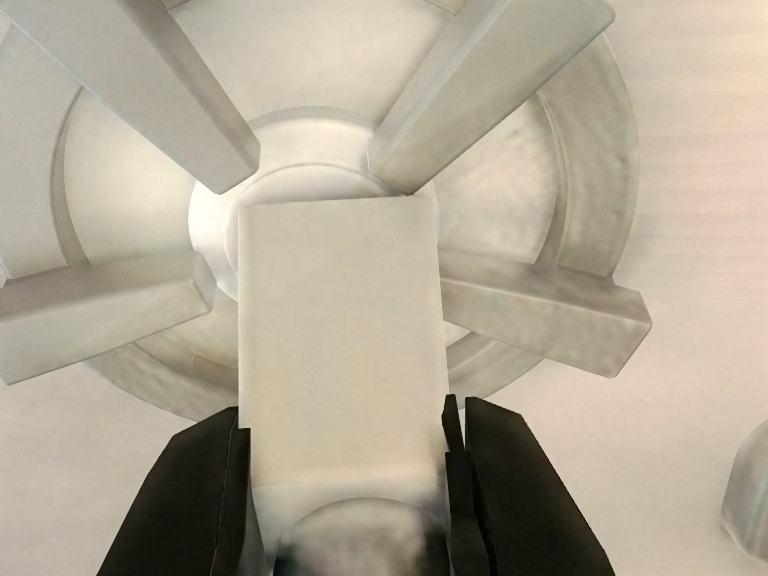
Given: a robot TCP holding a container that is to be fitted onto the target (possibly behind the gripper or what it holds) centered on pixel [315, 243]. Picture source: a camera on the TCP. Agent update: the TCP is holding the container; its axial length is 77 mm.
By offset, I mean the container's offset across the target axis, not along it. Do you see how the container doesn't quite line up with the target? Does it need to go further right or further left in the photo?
It needs to go further left.
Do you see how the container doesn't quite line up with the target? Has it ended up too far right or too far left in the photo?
It's ended up too far right.
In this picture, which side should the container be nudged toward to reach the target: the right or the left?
It should be nudged toward the left.
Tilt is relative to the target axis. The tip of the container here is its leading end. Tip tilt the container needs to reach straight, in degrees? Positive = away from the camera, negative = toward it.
+4°
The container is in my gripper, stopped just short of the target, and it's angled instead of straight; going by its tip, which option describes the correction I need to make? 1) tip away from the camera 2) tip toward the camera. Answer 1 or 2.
1
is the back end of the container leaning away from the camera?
yes
